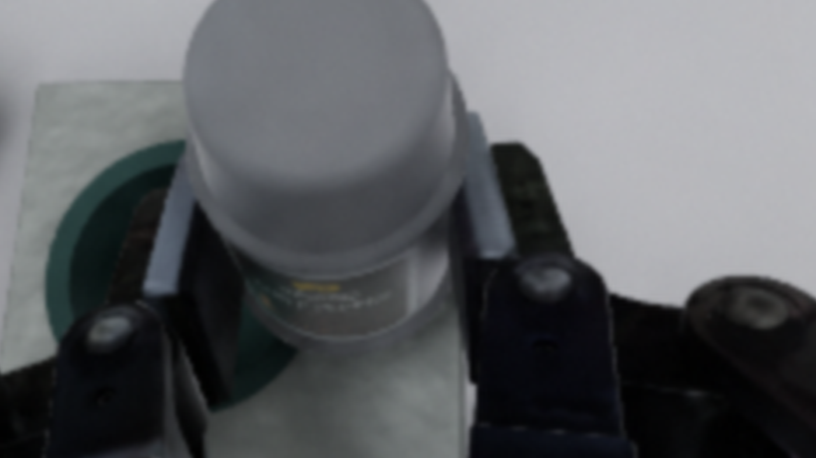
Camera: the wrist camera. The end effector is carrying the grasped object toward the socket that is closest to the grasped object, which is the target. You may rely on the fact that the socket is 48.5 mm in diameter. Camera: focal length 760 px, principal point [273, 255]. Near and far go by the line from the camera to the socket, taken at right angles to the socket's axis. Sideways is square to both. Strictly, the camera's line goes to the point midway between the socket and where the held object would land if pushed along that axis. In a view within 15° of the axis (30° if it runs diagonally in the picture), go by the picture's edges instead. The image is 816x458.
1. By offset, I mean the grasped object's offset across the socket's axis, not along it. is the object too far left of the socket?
no
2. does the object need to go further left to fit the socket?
yes
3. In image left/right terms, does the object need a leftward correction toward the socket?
Yes
